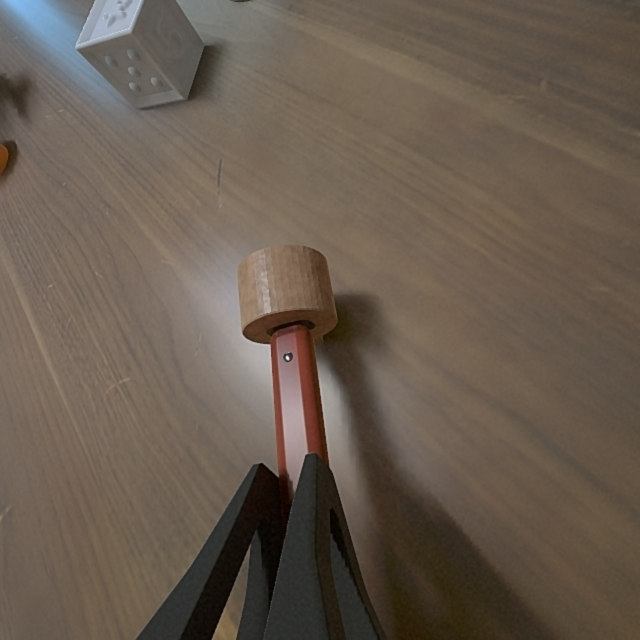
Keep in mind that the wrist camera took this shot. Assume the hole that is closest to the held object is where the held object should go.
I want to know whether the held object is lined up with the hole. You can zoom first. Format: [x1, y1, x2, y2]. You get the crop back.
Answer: [150, 280, 390, 520]
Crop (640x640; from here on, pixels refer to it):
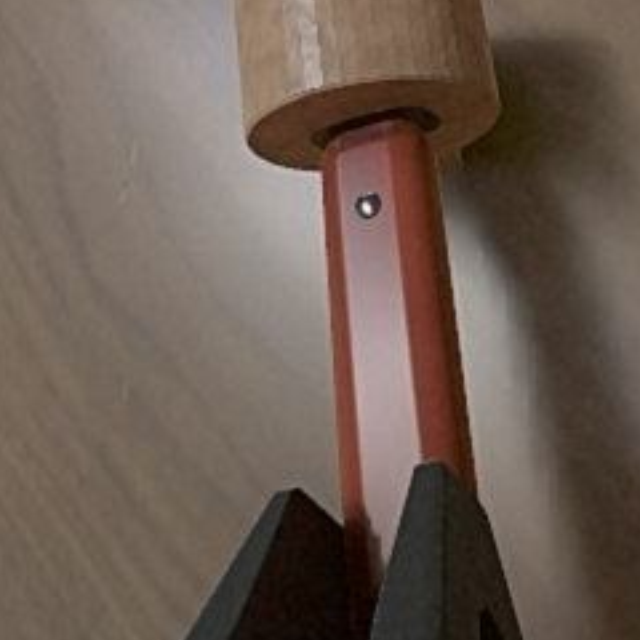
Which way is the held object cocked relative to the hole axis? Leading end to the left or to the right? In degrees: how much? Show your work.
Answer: Leading end at [376, 132]
30 mm back along its center line: [394, 324]
If it were straight, that would be at [401, 328]
The difference has a component of 6.8 px to the left
At about 7.14 px/mm, that's 6.8 / 7.14 = 1.0 mm
Its rear end leans asin(1.0 / 30) = 2° that way, so its leading end points to the right
Final answer: Right, 2°
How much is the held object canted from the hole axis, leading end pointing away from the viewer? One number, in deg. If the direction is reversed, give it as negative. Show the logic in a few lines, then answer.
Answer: If it were straight, the held object would be seen about 70° from end-on
It's seen about 64° from end-on
Its rear end leans 70 - 64 = 6° toward the viewer, so its leading end points away from the viewer
Final answer: +6
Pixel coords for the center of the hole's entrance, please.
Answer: [374, 130]
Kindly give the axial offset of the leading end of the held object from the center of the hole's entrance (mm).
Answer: 1.1 mm
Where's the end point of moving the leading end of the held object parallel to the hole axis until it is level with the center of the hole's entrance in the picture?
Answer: [375, 125]
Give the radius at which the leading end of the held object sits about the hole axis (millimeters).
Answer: 2.3 mm
